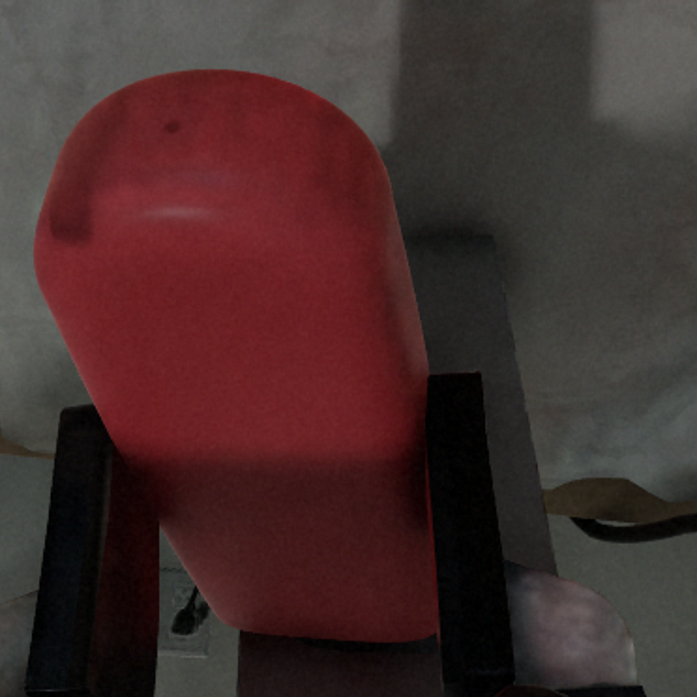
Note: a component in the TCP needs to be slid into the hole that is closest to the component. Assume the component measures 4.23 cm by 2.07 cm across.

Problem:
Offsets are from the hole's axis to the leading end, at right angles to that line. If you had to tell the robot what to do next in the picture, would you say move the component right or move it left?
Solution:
I'd say move it right.

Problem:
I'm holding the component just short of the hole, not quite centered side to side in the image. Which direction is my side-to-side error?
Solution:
Leftward.

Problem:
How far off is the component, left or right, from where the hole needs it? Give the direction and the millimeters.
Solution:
14 mm left

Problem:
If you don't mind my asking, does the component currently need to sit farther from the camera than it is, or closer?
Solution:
farther

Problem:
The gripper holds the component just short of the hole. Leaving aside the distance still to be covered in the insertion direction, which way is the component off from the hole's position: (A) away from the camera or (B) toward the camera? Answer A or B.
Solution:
B

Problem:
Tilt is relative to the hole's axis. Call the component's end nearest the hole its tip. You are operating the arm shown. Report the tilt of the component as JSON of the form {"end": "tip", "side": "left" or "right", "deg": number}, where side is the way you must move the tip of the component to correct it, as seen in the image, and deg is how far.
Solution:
{"end": "tip", "side": "left", "deg": 8}

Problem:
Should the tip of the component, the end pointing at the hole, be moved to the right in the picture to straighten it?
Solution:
No

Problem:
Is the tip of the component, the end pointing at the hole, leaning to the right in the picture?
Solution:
Yes

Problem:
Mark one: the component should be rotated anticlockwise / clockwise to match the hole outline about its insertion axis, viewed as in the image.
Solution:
anticlockwise

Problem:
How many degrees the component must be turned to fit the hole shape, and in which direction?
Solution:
7° counterclockwise

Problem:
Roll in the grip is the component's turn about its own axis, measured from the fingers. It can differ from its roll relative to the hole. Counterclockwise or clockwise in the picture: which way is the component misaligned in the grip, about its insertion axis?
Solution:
clockwise

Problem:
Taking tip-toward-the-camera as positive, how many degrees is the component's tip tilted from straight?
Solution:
-8 degrees

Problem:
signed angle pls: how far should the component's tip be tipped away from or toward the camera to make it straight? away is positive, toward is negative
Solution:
-8°

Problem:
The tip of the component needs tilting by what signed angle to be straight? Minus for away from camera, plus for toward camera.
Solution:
+8°
